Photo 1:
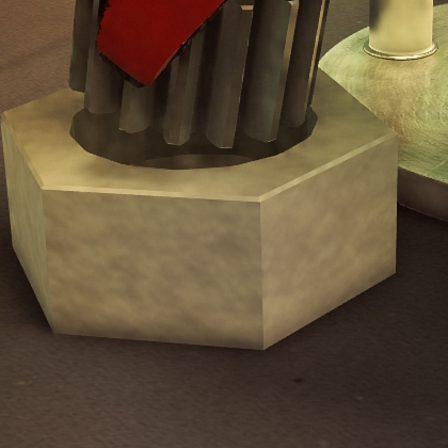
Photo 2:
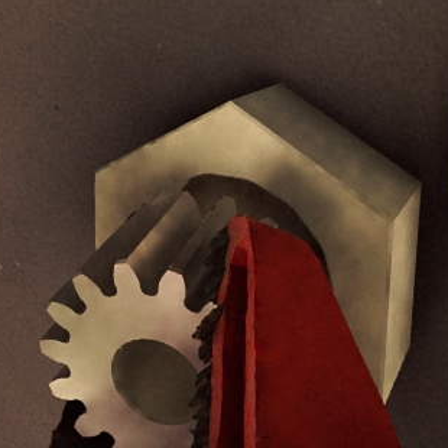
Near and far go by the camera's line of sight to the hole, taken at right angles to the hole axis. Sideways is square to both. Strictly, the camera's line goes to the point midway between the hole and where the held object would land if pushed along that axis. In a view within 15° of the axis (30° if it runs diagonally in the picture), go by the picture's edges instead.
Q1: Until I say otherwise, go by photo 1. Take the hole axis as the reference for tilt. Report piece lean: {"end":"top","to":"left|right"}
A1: {"end":"top","to":"right"}
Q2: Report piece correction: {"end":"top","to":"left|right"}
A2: {"end":"top","to":"left"}
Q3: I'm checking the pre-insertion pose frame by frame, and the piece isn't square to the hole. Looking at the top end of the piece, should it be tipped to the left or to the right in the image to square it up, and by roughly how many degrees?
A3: To the left, about 9°
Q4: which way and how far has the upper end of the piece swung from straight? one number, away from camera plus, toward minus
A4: -7°
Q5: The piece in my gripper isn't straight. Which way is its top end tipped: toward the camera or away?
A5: Toward the camera.
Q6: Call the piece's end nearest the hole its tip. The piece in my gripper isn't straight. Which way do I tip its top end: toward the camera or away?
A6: Away from the camera.
